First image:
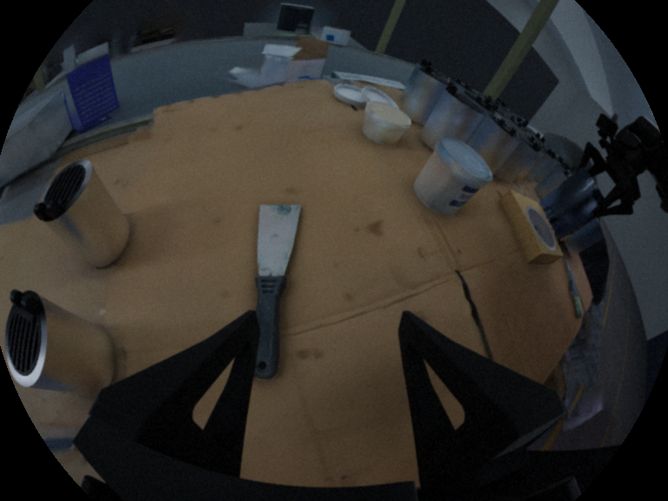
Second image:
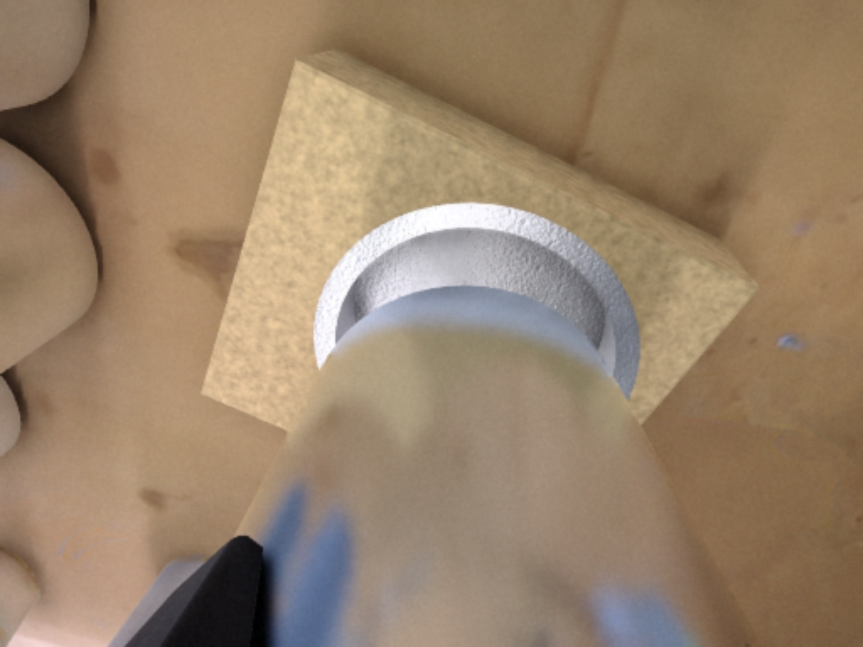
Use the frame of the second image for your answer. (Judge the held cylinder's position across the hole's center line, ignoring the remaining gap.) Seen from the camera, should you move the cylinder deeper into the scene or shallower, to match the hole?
Shallower

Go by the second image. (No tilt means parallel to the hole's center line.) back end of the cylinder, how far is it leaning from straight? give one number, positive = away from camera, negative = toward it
-8°

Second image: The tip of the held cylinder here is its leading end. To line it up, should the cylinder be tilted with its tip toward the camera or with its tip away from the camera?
Tilt it 8° with its tip toward the camera.

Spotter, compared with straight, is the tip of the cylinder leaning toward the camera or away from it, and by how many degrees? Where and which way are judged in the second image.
Away from the camera, 8°

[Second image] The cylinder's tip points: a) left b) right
a

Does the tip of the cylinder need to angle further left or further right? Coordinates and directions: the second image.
Further right
